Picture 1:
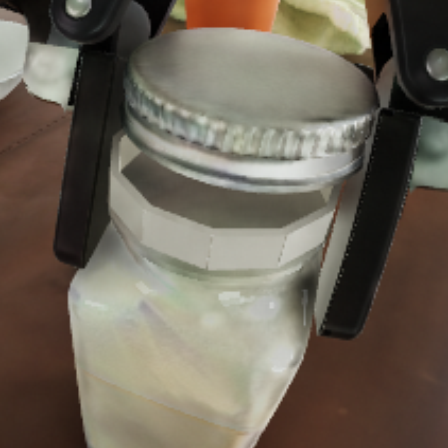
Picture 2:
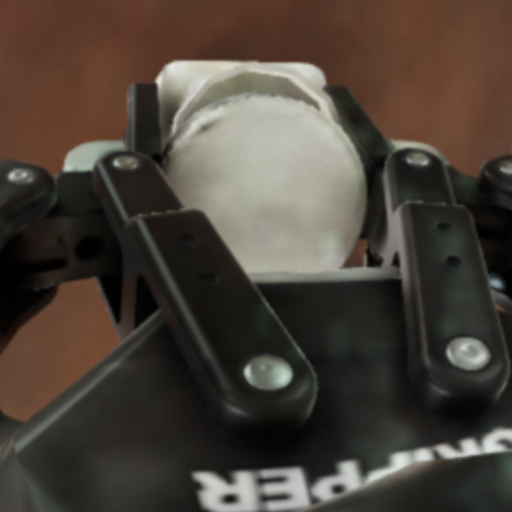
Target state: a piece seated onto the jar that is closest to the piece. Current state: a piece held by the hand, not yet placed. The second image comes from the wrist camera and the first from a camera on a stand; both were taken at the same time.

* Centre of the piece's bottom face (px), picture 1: (246, 118)
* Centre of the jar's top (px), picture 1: (228, 155)
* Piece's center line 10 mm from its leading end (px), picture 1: (255, 66)
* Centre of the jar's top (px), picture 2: (260, 152)
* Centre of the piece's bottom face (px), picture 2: (257, 197)
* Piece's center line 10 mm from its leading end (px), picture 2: (266, 204)
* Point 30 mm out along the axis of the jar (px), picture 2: (293, 160)
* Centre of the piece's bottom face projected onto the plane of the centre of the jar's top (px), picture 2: (255, 196)
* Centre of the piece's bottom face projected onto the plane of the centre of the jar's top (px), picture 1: (245, 129)

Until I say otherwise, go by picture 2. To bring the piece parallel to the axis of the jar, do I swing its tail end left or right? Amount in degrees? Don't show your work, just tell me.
Right, 1°

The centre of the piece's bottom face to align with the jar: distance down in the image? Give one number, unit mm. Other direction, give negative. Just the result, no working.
-9.6

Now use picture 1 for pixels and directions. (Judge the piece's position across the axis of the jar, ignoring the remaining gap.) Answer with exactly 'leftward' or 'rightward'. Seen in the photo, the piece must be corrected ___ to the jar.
leftward
